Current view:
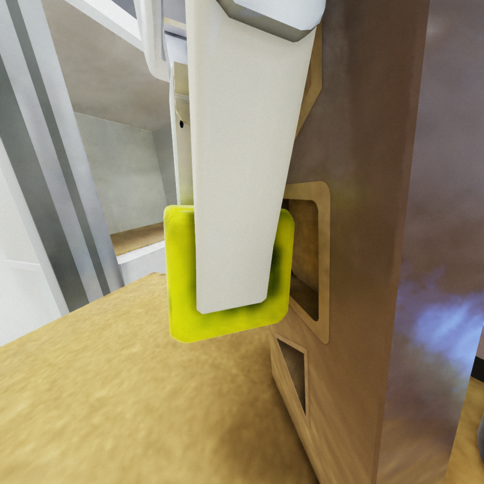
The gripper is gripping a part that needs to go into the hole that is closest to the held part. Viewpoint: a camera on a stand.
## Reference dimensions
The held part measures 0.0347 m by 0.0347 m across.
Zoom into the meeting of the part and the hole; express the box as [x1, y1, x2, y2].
[100, 110, 370, 380]
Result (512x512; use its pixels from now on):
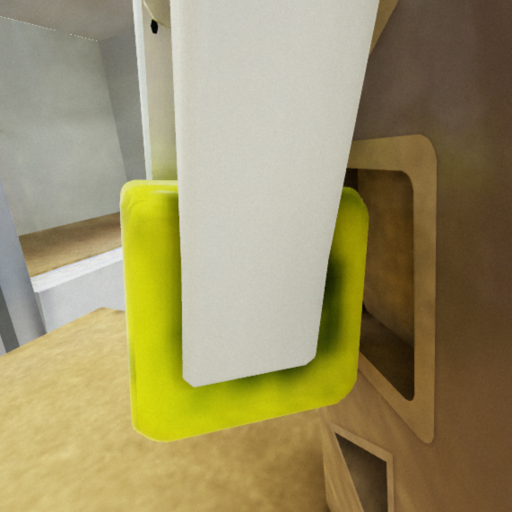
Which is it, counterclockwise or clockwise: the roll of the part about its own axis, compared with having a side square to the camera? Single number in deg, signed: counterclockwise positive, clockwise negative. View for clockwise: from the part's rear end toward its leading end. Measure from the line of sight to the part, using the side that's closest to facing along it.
-17
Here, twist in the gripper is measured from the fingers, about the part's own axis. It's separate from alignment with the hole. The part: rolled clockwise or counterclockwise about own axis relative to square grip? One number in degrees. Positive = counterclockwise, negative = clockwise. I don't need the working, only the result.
2
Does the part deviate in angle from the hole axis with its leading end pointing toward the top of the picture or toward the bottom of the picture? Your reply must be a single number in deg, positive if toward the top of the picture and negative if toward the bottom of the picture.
-5
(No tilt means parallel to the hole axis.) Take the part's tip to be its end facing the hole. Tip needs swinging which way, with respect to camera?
Toward the camera.
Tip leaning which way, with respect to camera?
Away from the camera.
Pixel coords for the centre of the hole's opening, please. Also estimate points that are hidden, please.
[356, 266]
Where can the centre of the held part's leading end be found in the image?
[315, 274]
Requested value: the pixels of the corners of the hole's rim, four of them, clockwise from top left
[314, 166], [413, 171], [414, 409], [325, 315]
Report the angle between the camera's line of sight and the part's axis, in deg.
62
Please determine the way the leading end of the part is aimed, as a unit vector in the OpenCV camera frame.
[0.93, -0.05, 0.36]
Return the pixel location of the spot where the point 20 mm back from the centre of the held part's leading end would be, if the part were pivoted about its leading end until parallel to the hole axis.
[213, 293]
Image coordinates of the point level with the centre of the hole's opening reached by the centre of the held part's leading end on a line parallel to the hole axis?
[355, 267]
